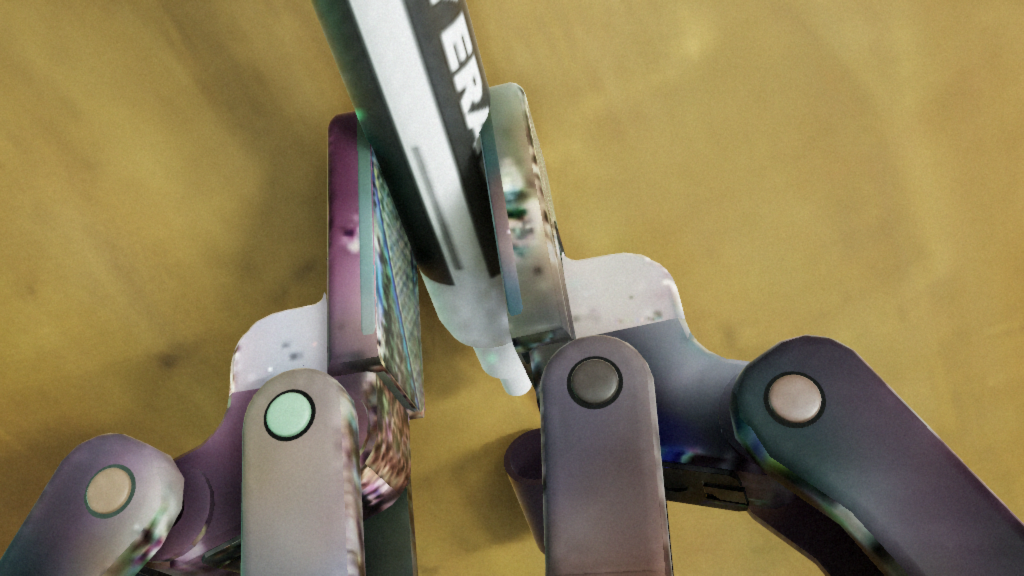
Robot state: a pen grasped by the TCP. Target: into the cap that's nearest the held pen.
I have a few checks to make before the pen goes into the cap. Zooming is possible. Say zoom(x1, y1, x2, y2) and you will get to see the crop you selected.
zoom(460, 206, 830, 576)
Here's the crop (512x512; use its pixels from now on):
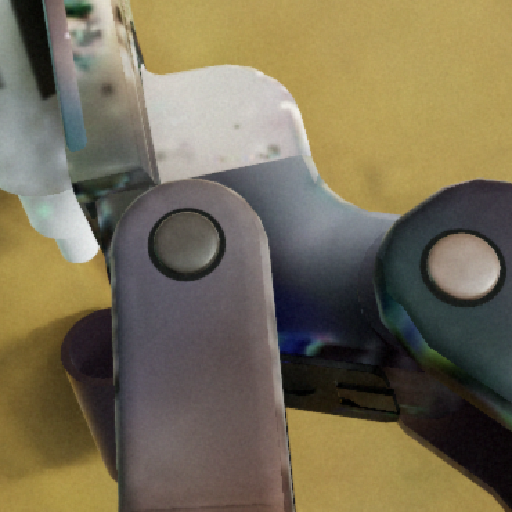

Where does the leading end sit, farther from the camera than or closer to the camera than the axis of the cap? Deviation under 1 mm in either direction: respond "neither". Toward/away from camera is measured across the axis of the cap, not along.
Closer

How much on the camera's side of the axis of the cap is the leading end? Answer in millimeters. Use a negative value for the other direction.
+3.6

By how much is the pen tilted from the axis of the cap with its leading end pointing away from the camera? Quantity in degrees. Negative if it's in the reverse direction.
+8.8

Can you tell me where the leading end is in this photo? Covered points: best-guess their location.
(80, 247)

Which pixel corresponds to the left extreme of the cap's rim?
(70, 358)

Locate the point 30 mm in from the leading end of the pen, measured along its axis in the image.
(26, 87)

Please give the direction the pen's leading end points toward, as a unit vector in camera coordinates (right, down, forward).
[0.20, 0.67, 0.72]

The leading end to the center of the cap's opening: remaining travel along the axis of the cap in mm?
23.1 mm

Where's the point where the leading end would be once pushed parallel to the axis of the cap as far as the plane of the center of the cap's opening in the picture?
(118, 363)

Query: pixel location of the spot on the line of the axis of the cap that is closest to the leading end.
(71, 229)

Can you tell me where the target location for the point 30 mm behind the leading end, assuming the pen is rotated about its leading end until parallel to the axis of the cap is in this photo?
(19, 62)

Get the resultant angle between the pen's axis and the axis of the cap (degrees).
8.8 degrees
